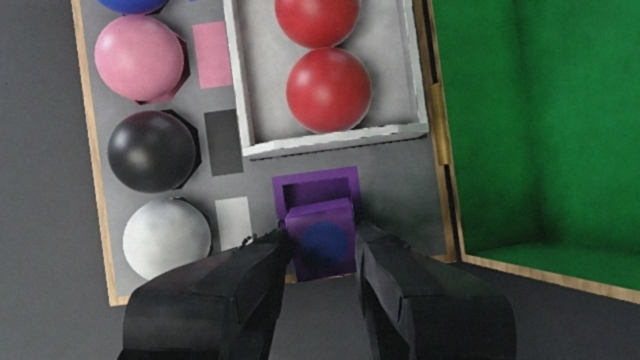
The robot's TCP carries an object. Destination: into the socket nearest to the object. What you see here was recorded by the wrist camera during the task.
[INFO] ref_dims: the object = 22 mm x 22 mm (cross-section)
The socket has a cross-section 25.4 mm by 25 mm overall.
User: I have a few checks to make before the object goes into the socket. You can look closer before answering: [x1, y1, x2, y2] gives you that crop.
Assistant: [220, 150, 400, 330]
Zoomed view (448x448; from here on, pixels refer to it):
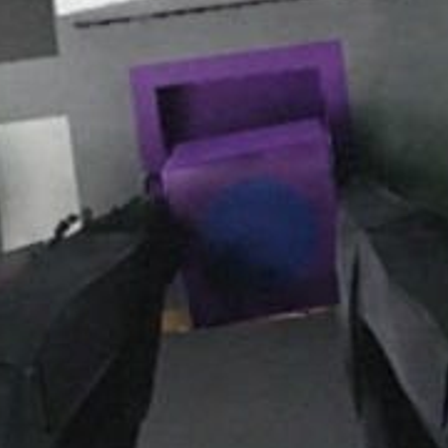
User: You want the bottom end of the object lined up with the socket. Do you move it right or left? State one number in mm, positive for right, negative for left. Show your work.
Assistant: Leading end at [261, 203], socket at [248, 159]
Gap along the axis ≈ 2.0 mm
Pushed straight in, it lands at [261, 202]
Its miss has a component of 13.2 px right
Scale that way ≈ 6.71 px/mm
Offset = 13.2 / 6.71 = 2.0 mm
=> -2.0
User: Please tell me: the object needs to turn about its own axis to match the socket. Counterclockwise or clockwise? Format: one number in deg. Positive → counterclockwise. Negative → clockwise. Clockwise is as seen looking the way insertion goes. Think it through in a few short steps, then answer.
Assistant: Across its leading end, its midline runs from [188, 216] to [334, 189]
Matched to the socket, that would run from [187, 211] to [335, 195]
So it's rolled about 4° counterclockwise
=> -4
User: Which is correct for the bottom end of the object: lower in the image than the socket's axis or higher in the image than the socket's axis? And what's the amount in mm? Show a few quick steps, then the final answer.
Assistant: Leading end at [261, 203], socket at [248, 159]
Gap along the axis ≈ 2.0 mm
Pushed straight in, it lands at [261, 202]
Its miss has a component of 42.1 px down in the image
Scale that way ≈ 6.72 px/mm
Offset = 42.1 / 6.72 = 6.3 mm
=> lower, 6.3 mm
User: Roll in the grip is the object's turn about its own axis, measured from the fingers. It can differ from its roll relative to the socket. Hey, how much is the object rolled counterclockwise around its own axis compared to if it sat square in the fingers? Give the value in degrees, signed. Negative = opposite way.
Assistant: +11
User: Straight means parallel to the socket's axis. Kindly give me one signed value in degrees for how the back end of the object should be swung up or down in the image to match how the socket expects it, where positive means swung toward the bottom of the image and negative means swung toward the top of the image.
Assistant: -5°
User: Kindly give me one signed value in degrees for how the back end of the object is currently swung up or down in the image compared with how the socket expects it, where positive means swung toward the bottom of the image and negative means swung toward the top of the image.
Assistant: +5°
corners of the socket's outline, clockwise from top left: [154, 86], [323, 67], [342, 233], [172, 252]
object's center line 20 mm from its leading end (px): [260, 232]
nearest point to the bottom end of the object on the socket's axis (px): [247, 160]
